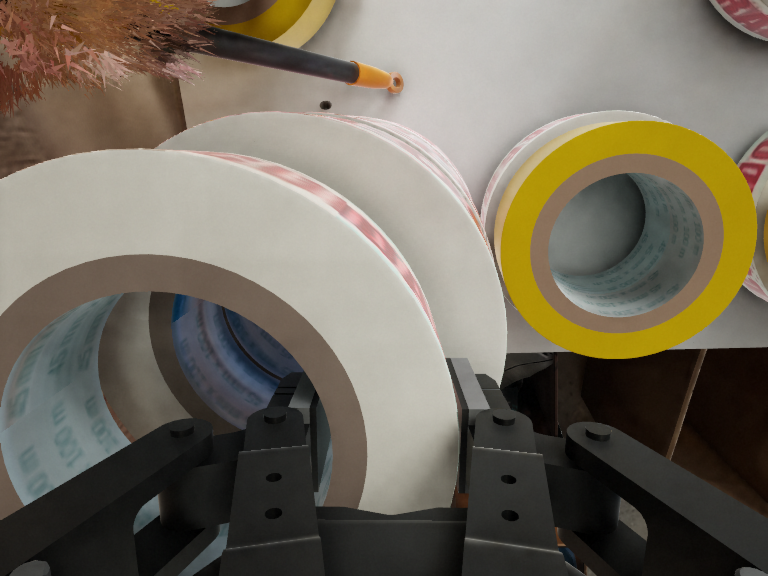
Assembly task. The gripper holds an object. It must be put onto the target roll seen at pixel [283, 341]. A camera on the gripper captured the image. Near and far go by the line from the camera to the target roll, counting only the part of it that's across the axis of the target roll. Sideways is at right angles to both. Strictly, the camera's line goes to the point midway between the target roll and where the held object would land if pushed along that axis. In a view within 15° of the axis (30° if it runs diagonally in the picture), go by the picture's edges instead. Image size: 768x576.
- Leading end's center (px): (222, 377)
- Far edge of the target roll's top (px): (169, 473)
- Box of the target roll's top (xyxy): [77, 113, 508, 522]
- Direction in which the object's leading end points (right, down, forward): [0.00, -0.24, 0.97]
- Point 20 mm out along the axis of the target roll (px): (263, 367)
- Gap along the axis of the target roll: 14 mm
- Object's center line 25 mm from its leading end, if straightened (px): (184, 419)
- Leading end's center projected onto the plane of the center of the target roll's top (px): (239, 359)
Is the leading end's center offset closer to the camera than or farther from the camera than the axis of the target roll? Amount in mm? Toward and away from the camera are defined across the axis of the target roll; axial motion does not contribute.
Farther, 16 mm
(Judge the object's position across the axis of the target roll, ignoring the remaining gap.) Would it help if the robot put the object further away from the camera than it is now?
No
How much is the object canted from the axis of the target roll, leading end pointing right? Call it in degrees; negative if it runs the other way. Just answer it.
-3.2
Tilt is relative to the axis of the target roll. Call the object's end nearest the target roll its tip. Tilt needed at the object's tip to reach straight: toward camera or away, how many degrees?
Toward, 6.6°
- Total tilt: 7.3°
